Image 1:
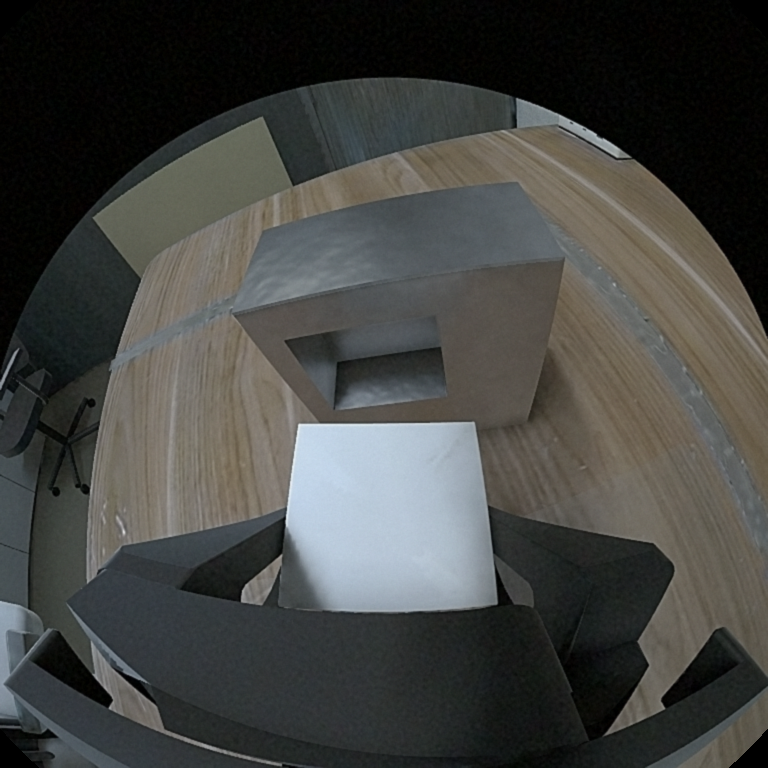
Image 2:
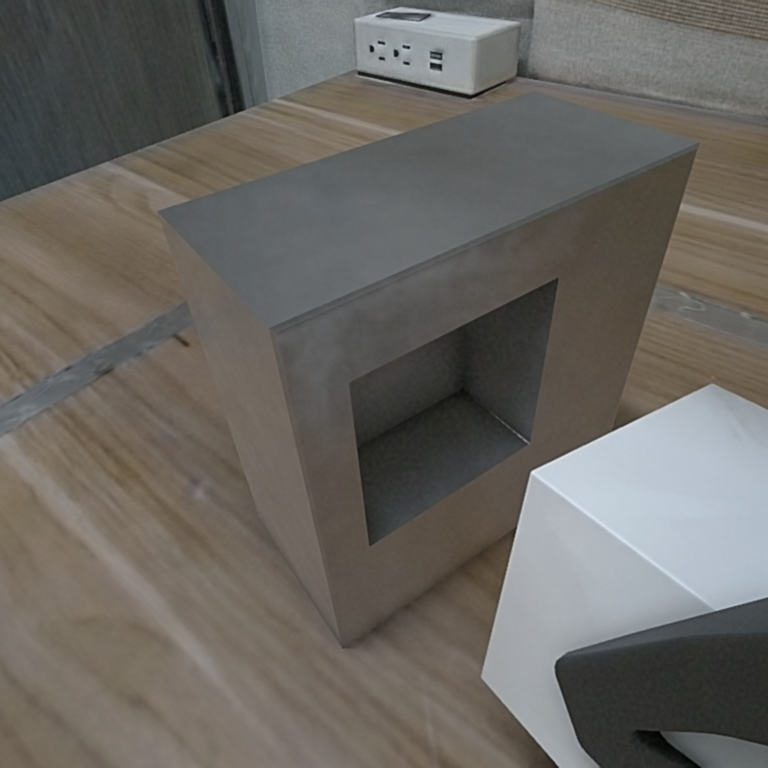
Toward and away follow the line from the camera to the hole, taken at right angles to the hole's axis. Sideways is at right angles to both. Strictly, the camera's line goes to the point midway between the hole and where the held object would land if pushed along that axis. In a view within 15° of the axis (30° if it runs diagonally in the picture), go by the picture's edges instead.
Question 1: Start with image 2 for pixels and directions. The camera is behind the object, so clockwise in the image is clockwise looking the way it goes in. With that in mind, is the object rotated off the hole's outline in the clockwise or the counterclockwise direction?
It's rotated off in the clockwise direction.

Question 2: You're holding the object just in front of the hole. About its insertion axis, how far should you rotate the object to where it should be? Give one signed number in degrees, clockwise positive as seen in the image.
-12°

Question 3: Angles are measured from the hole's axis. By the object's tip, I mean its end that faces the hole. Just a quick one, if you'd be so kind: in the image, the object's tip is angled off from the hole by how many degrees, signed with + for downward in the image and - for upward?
+4°

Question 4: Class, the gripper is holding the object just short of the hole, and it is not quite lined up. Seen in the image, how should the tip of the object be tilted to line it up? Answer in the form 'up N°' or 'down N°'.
up 4°

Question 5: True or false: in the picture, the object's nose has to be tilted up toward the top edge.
True

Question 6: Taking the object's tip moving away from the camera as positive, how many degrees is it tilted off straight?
4°

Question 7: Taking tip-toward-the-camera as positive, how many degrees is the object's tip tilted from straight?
-4 degrees

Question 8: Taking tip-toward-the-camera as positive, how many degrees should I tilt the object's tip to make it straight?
4 degrees

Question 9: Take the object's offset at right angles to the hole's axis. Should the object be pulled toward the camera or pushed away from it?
pulled

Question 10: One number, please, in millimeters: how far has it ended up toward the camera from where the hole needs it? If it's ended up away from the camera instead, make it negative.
-4.6 mm

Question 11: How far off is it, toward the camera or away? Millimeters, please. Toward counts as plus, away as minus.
-4.6 mm
